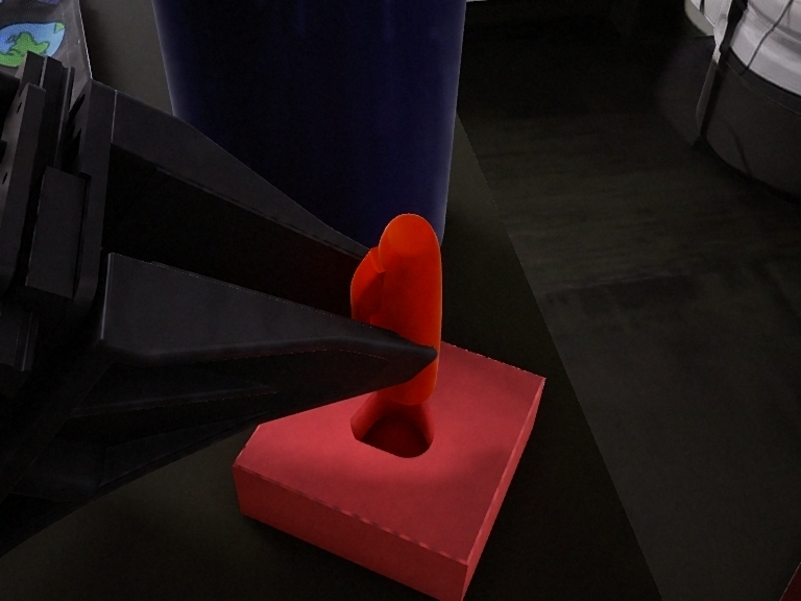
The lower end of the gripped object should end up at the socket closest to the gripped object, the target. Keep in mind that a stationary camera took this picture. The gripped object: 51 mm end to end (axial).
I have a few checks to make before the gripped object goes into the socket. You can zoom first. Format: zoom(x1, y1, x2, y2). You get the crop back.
zoom(180, 0, 630, 450)
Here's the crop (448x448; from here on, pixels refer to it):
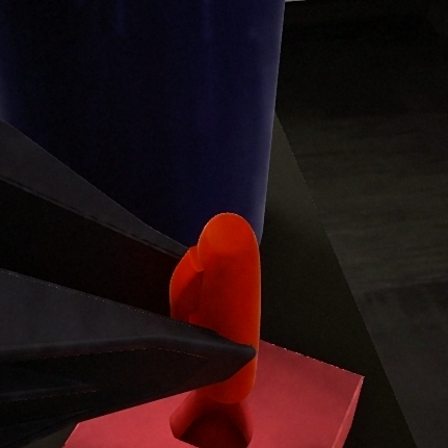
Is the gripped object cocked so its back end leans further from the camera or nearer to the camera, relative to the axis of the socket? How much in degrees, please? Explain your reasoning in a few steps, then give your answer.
Leading end at (217, 367)
50 mm back along its center line: (225, 235)
If it were straight, that would be at (225, 222)
The difference has a component of 12.0 px nearer to the camera
At about 3.2 px/mm, that's 12.0 / 3.2 = 3.8 mm
Its back end leans asin(3.8 / 50) = 4° that way, so its leading end points further from the camera
Answer: nearer, 4 deg
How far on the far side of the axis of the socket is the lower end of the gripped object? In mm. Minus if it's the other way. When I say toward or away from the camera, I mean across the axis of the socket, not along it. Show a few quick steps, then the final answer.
Leading end at (217, 367), socket at (215, 418)
Gap along the axis ≈ 22.5 mm
Pushed straight in, it lands at (214, 418)
Its miss has a component of 0.1 px nearer to the camera
Scale that way ≈ 3.01 px/mm
Offset = 0.1 / 3.01 = 0.0 mm
Answer: 0.0
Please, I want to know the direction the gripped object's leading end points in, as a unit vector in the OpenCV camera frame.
[-0.03, 0.62, 0.78]
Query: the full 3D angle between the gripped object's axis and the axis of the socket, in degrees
4 deg
